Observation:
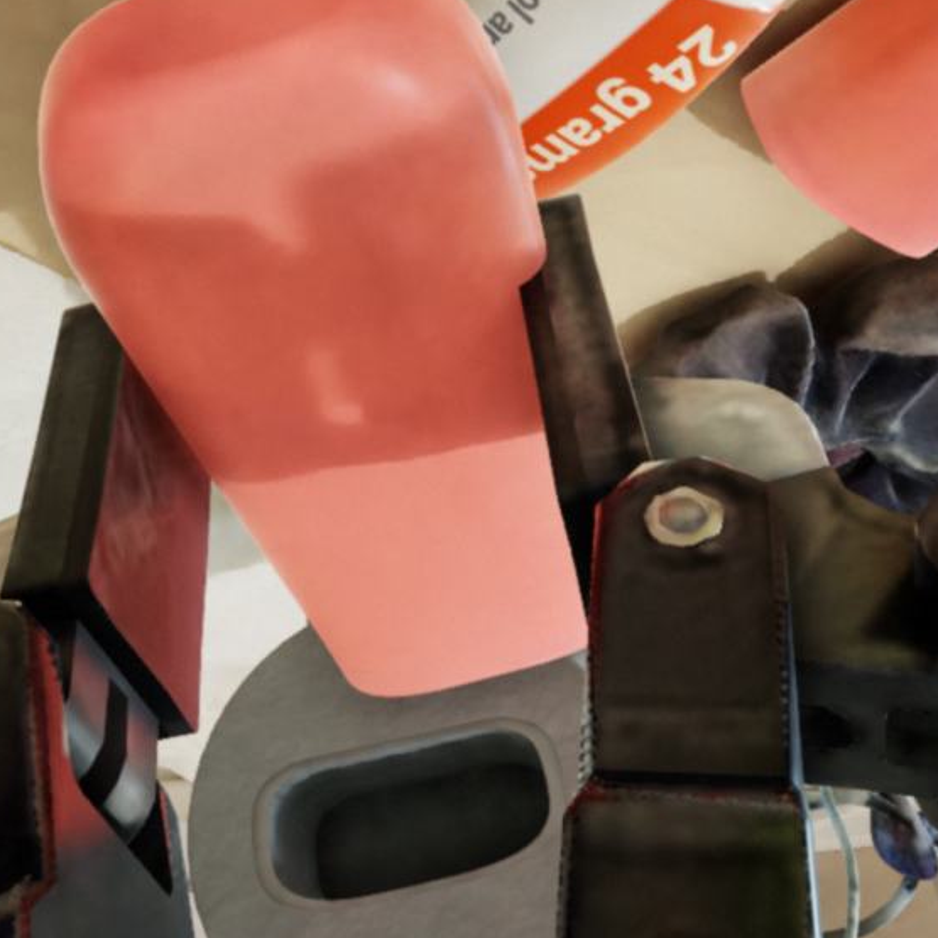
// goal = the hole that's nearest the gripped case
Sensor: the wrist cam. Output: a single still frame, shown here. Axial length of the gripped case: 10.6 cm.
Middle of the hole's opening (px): (406, 814)
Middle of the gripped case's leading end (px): (481, 614)
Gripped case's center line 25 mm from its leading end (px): (447, 538)
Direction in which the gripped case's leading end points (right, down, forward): [0.22, 0.49, 0.84]

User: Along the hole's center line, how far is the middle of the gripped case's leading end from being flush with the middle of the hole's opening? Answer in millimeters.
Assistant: Unclear when looking along the axis: about 6 to 26 mm. A side view would settle it.
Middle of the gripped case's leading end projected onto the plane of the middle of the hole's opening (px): (498, 653)
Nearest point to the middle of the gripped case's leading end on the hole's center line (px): (379, 791)
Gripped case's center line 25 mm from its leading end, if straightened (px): (456, 553)

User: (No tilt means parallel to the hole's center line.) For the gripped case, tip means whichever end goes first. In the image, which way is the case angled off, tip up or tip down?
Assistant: Tip down

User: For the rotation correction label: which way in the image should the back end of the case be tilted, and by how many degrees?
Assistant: Right, 2°

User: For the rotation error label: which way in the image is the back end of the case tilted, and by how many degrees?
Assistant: Left, 2°

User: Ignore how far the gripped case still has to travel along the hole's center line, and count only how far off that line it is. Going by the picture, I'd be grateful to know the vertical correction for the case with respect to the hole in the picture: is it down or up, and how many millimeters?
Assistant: Down, 24 mm

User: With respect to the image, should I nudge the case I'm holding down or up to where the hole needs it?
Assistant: down
